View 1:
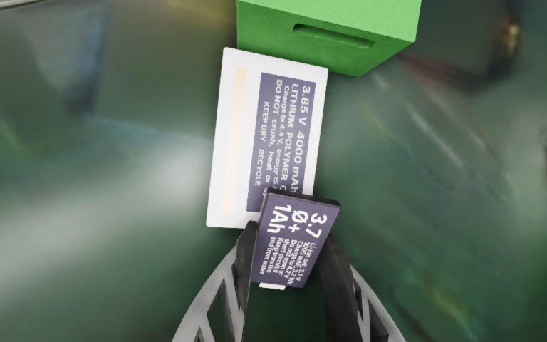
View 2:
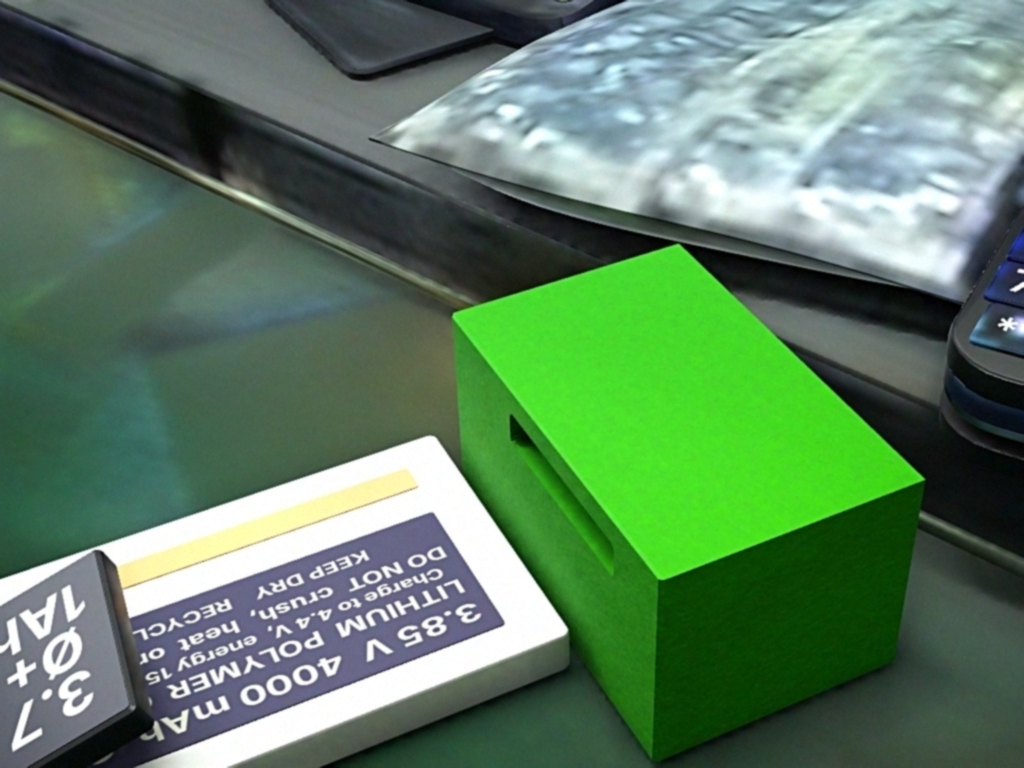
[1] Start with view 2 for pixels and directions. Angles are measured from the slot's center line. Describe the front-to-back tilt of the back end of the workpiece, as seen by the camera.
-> Leaning away from the camera

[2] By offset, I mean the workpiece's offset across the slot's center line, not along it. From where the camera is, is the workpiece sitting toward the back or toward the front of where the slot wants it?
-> back

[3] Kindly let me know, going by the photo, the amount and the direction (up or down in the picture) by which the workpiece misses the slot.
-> Up, 1.7 mm

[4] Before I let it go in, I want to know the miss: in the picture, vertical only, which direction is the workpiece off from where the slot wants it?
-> Up

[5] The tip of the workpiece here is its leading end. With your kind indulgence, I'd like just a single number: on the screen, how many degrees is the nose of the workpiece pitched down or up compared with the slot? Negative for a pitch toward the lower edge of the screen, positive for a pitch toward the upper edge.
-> +11°

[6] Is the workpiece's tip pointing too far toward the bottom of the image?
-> No

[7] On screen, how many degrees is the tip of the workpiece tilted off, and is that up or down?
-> 11°, up
